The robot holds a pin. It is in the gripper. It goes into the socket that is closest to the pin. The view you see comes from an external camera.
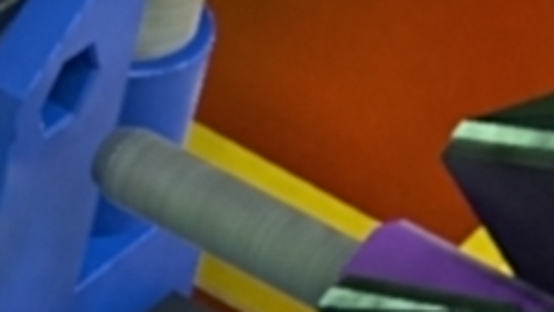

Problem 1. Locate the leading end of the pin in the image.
[108, 155]
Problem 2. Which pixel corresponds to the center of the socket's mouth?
[69, 89]
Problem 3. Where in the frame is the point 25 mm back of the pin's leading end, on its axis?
[316, 264]
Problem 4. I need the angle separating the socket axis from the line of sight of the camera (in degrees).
68 degrees
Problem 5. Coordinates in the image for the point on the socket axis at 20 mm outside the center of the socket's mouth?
[237, 186]
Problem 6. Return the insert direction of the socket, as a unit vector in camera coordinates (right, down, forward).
[-0.80, -0.50, 0.35]
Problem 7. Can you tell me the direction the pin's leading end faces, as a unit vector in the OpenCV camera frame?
[-0.78, -0.45, 0.43]
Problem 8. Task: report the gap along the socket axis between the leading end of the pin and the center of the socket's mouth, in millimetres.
4.5 mm
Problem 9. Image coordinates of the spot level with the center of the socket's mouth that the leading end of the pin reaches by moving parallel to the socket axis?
[71, 133]
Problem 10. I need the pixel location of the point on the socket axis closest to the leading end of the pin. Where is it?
[106, 111]
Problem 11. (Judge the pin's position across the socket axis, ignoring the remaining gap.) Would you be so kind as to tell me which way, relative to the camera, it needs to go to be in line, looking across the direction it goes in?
Toward the camera
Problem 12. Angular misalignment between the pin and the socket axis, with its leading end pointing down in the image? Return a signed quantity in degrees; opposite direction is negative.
2
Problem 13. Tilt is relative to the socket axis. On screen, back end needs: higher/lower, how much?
Lower, 2°
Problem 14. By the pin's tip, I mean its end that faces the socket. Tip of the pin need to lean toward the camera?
Yes
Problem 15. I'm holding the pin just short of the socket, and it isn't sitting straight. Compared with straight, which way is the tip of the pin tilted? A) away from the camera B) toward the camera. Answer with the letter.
A
